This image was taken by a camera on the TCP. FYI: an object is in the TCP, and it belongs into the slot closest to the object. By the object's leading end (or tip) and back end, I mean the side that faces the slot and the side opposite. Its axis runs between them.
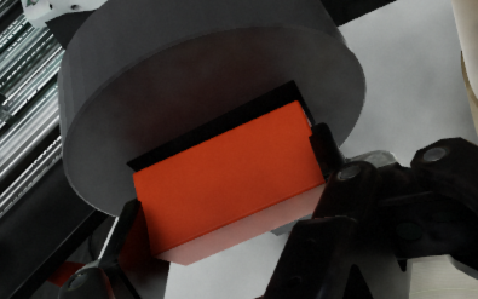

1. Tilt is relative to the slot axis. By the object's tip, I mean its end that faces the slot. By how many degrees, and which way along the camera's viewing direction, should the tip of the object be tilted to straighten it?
9.6° away from the camera
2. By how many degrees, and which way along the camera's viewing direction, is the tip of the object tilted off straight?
9.6° toward the camera
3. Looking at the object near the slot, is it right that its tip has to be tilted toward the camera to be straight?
No
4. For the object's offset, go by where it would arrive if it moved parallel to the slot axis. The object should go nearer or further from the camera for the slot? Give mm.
Further, 2.2 mm.
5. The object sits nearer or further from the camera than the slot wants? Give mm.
Nearer, 2.2 mm.
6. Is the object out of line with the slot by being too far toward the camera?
Yes
